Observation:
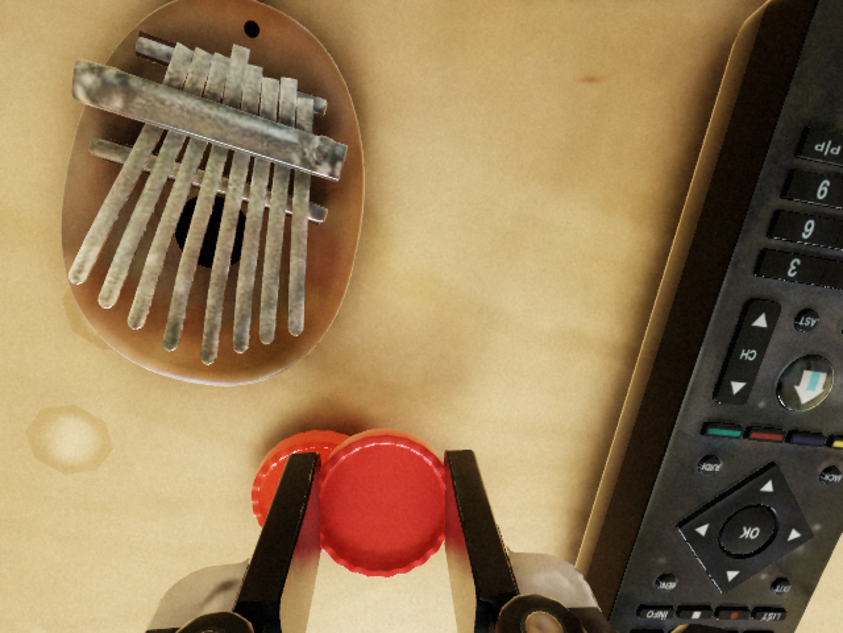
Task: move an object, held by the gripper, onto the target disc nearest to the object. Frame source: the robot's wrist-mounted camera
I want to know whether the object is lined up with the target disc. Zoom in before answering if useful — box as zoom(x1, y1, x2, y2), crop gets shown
zoom(160, 223, 570, 633)
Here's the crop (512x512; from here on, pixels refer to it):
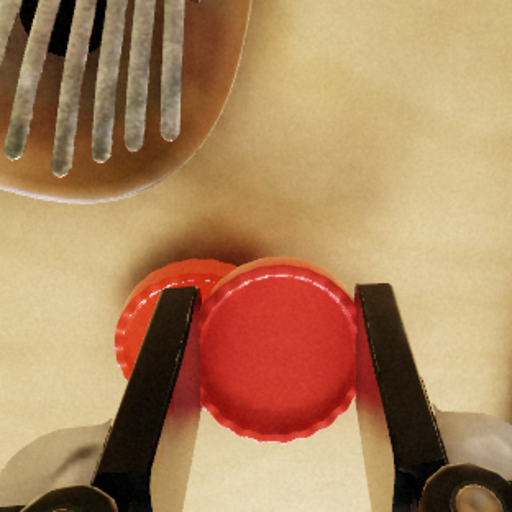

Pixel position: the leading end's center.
(279, 340)

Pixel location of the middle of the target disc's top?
(196, 345)

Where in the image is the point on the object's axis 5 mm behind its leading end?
(278, 352)

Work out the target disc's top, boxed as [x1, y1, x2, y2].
[113, 273, 276, 411]

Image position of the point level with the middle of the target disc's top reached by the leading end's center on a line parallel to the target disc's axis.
(278, 315)

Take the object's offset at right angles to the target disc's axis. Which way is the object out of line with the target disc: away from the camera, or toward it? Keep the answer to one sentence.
It is out of line toward the camera.

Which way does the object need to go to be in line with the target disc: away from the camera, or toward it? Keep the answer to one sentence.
It needs to go away from the camera.

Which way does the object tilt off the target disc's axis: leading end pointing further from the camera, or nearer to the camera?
further

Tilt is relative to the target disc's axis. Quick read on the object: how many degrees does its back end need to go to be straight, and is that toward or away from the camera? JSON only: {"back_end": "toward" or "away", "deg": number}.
{"back_end": "away", "deg": 13}

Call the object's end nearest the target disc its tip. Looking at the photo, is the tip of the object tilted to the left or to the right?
To the right.

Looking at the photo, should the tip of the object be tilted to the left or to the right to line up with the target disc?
To the left.

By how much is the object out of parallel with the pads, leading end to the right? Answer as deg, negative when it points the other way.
0
